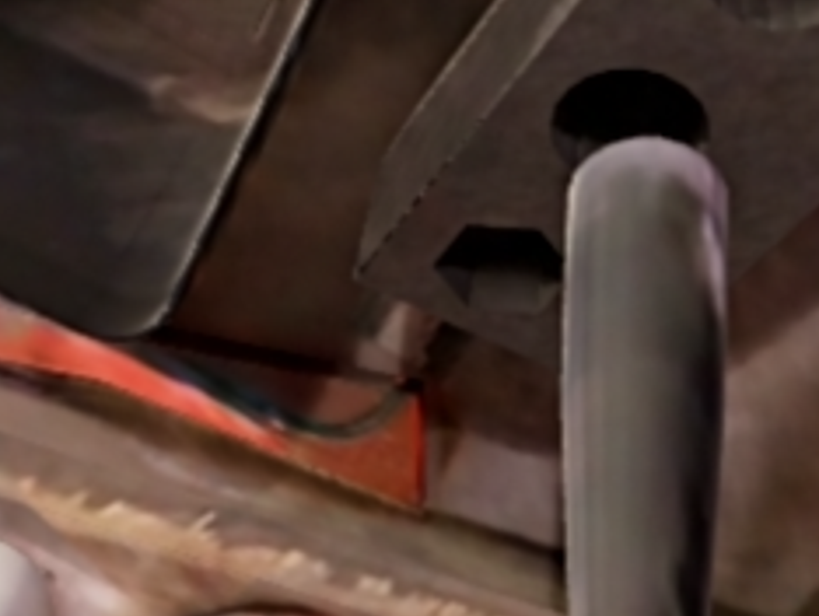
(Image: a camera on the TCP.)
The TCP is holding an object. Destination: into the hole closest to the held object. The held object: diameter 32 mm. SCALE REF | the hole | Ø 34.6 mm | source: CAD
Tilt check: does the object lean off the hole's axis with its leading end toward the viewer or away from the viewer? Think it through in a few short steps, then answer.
If it were straight, the object would be seen about 43° from end-on
It's seen about 41° from end-on
Its back end leans 43 - 41 = 2° toward the viewer, so its leading end points away from the viewer
Final answer: Away
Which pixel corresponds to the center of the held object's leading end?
(649, 172)
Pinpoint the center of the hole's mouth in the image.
(629, 131)
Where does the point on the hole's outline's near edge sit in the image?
(631, 68)
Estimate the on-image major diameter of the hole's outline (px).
159
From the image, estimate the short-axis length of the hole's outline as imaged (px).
119
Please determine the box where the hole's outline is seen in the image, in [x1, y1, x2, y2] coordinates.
[550, 69, 709, 188]
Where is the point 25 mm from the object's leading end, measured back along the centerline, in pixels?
(647, 255)
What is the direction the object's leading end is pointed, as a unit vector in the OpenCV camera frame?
[0.04, -0.65, 0.76]
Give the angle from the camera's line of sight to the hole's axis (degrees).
41
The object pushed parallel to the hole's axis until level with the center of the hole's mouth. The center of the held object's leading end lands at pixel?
(650, 131)
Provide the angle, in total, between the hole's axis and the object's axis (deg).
2
